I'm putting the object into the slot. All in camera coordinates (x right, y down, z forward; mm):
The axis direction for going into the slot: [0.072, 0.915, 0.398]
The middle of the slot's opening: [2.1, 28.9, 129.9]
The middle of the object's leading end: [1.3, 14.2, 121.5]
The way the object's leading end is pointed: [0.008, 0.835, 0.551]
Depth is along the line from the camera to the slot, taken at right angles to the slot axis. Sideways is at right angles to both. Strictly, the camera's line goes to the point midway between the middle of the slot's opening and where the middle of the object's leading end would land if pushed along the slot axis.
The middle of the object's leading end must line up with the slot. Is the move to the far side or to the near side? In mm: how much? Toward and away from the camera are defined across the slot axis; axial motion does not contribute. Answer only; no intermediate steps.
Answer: 2 mm to the far side

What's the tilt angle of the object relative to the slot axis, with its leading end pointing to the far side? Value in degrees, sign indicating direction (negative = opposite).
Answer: 10

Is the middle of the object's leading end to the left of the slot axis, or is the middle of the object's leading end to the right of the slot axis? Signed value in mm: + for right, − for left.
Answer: 0

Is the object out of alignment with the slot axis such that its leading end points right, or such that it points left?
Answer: Left
